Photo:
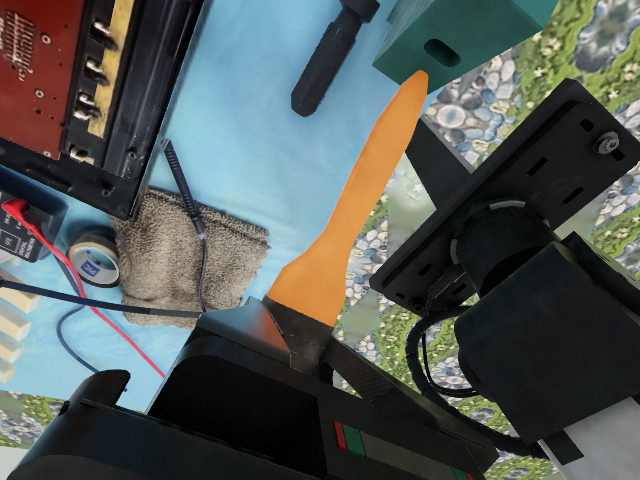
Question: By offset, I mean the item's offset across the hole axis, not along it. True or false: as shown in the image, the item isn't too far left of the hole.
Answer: False
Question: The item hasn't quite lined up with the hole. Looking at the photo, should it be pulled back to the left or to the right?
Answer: It should be pulled back to the right.
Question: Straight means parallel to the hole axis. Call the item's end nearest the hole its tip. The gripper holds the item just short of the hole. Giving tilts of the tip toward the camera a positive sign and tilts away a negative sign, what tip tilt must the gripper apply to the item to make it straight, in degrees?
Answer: +2°
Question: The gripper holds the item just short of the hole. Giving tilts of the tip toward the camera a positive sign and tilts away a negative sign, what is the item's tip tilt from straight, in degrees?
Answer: -2°
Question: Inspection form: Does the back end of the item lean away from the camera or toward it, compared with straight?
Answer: The back end leans 2° toward the camera.
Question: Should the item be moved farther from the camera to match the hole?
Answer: No
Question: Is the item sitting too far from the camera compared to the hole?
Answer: Yes
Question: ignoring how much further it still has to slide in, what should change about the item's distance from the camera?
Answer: make it closer
